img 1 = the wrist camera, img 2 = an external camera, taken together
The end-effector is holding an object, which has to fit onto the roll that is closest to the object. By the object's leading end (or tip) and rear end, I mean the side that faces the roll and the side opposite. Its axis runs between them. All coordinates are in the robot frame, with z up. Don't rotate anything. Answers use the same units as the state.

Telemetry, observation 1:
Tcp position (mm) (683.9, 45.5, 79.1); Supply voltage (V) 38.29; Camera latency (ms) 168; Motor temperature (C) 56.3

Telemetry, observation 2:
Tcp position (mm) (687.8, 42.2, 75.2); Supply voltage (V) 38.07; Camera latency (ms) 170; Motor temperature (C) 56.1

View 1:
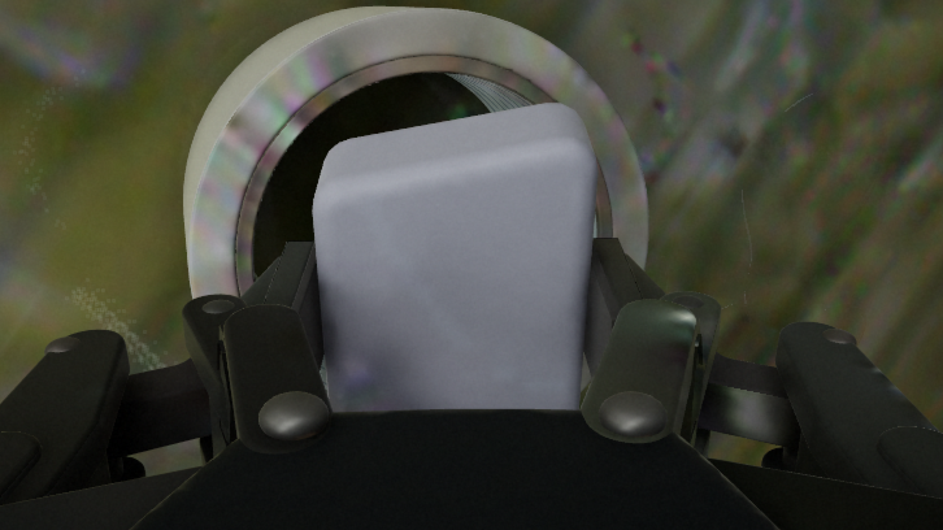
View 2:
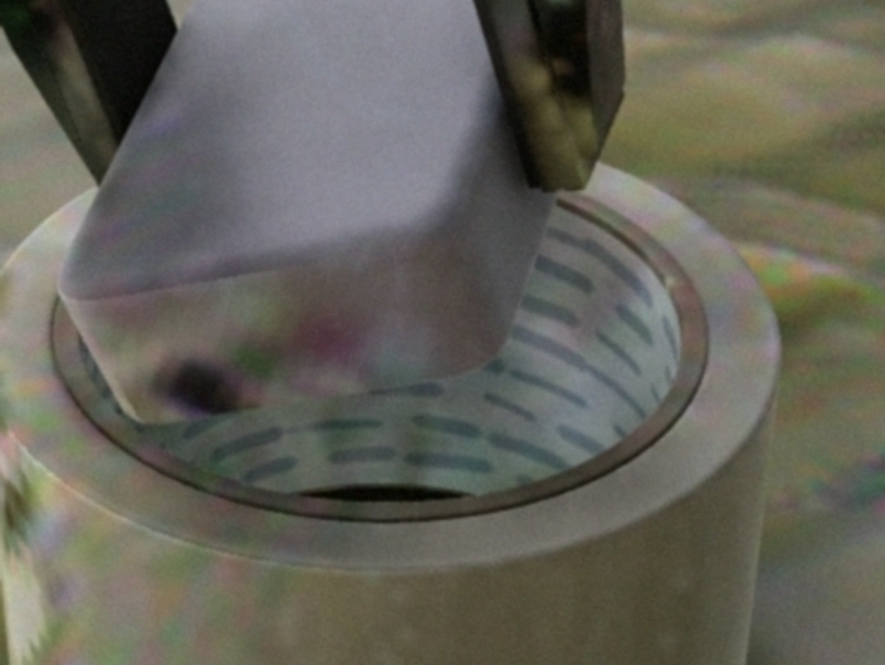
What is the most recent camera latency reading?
170 ms

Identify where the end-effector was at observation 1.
(683.9, 45.5, 79.1)
